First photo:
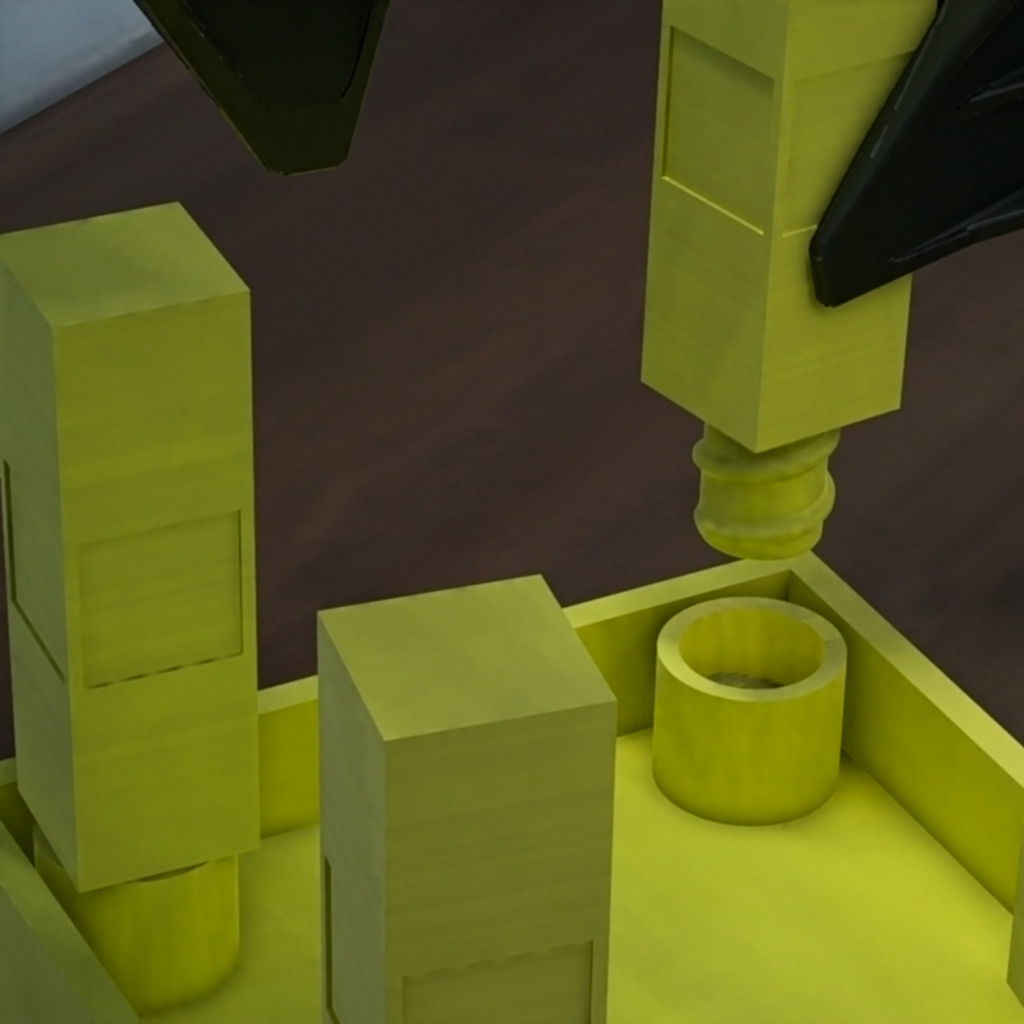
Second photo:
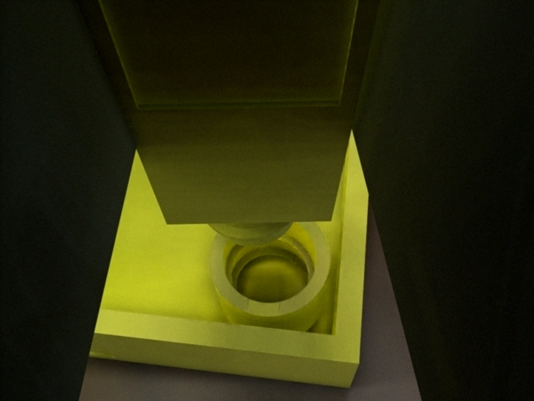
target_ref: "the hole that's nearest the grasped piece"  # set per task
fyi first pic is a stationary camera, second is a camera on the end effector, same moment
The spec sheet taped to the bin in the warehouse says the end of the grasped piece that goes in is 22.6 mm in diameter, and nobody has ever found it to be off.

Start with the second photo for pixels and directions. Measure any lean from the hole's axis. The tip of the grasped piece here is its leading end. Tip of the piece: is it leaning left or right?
Left.
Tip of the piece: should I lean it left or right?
Right.
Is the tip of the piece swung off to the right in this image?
No.
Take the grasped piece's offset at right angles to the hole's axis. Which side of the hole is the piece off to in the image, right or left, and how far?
Left, 2 mm
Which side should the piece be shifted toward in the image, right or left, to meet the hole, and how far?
Right, 2 mm
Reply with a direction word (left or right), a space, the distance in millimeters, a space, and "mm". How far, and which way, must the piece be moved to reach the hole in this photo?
right 2 mm
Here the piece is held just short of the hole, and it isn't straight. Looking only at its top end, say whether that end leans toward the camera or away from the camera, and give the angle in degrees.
Toward the camera, 3°
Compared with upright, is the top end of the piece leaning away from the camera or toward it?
toward
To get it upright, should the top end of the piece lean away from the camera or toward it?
away
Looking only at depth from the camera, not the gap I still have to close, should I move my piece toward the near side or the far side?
Toward the near side.
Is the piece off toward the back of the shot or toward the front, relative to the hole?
Toward the back
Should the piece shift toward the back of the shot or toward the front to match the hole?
Toward the front
